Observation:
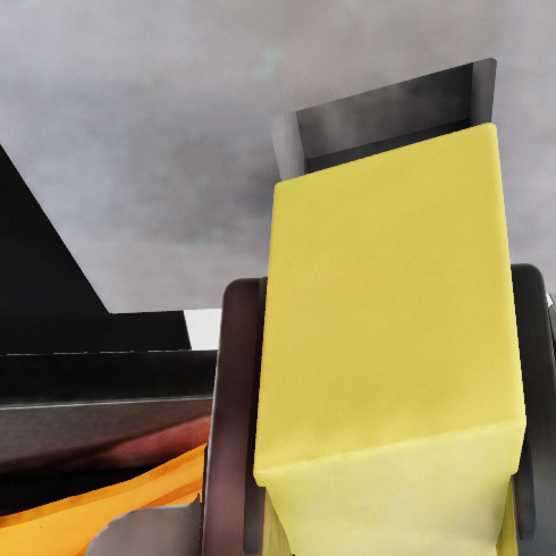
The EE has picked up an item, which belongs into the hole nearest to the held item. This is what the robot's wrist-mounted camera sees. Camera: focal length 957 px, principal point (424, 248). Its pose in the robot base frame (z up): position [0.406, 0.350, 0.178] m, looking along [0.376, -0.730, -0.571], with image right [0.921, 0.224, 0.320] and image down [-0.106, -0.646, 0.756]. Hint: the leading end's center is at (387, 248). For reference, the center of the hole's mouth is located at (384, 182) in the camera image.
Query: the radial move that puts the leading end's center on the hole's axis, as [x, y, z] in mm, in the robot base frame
[-0.2, 0.4, 0.0]
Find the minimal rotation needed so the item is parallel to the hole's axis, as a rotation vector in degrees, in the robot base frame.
[5, 1, 2]
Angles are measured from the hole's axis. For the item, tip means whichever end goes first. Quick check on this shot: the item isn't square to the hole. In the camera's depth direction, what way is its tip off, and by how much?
Away from the camera, 5°
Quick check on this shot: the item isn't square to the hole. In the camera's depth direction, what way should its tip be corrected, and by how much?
Toward the camera, 5°
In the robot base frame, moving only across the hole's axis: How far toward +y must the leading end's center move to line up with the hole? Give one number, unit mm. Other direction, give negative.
0.4
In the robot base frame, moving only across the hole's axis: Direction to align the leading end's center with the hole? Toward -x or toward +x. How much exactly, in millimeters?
-x, 0.2 mm
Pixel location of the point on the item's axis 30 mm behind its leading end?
(393, 456)
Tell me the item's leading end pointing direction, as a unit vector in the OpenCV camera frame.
[-0.05, -0.81, 0.58]
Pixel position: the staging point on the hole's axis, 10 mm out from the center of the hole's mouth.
(386, 243)
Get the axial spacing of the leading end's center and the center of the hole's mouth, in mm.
10.5 mm
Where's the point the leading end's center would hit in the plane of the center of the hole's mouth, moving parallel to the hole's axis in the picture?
(385, 183)
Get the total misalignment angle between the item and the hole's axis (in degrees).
5°
